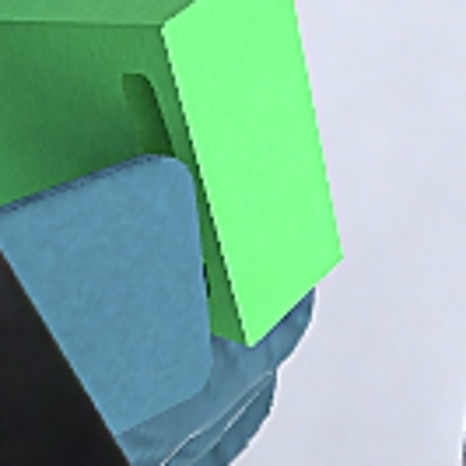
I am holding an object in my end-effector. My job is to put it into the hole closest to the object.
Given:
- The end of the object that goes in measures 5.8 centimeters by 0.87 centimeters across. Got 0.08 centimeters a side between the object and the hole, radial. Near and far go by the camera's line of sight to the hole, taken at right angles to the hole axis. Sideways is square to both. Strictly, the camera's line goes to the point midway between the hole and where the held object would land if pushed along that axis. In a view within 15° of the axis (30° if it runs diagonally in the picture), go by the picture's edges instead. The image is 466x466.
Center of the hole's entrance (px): [169, 191]
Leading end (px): [193, 270]
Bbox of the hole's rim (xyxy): [123, 72, 209, 295]
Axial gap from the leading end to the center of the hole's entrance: 9 mm
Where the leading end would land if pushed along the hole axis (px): [218, 248]
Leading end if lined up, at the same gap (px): [143, 212]
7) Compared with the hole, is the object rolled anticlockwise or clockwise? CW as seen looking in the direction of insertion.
Anticlockwise
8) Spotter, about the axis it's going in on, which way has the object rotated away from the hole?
Counterclockwise
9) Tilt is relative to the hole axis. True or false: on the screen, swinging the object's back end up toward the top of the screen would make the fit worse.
True
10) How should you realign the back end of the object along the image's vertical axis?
Tilt it down
